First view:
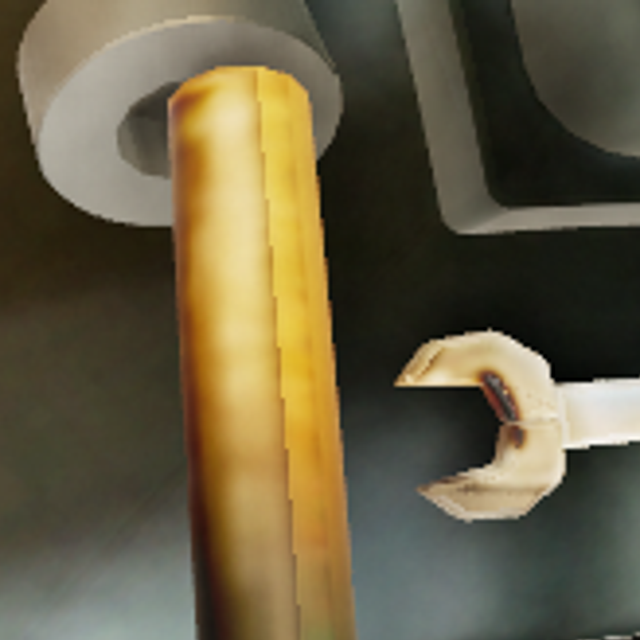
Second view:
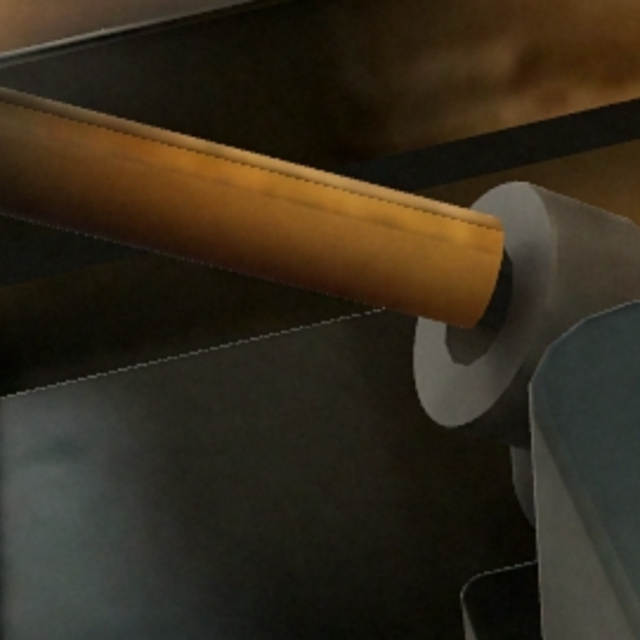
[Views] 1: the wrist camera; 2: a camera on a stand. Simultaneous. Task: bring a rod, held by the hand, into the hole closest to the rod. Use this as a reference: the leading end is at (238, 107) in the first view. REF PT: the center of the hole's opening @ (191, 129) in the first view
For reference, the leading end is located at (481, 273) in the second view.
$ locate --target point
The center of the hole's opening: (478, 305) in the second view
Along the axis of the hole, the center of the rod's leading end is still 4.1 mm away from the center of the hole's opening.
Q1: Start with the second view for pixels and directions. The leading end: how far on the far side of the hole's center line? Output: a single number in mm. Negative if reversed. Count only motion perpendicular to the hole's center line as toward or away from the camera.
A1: -6.0

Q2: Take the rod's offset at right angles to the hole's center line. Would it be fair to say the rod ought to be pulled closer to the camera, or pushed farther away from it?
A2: pushed

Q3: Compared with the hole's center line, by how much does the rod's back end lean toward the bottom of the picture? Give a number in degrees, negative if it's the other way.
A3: 3

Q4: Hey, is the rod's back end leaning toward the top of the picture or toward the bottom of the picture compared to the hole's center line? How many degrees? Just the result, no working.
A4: down, 3°

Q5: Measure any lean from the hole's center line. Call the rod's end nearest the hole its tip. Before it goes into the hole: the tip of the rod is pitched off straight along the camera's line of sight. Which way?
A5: Toward the lens

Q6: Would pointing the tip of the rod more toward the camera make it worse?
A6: Yes
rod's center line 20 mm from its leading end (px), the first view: (250, 269)
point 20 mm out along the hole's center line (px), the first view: (235, 262)
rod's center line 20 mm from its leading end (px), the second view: (311, 230)
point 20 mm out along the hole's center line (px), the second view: (328, 258)
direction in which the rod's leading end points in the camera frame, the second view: [0.96, 0.20, 0.19]
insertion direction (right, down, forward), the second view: [0.90, 0.19, 0.40]
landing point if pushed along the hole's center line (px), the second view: (511, 283)
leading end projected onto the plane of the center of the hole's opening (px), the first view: (229, 82)

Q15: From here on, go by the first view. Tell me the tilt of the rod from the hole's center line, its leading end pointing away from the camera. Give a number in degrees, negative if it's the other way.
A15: -7
